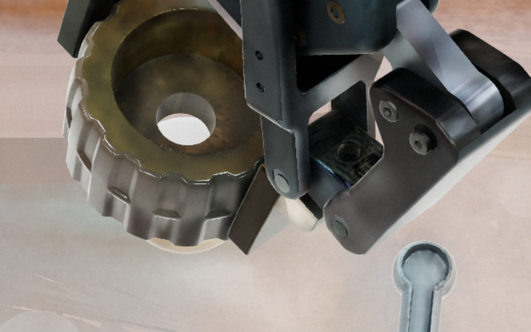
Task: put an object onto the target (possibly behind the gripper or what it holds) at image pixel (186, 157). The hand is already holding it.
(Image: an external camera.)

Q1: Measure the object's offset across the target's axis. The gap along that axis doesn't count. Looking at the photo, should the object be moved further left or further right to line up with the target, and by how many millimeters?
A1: Further right, 1.5 mm
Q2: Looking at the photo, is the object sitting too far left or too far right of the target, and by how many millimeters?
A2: Too far left, 1.5 mm
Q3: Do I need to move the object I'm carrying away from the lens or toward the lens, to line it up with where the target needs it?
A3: I need to move it toward the lens.
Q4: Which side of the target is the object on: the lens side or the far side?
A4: the far side
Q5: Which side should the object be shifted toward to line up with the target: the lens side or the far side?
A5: the lens side
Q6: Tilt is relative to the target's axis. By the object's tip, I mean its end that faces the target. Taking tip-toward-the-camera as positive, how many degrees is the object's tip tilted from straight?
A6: 3 degrees
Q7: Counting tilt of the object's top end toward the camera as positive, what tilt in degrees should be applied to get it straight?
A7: 3°
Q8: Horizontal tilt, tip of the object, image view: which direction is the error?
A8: Left
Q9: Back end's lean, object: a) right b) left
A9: a
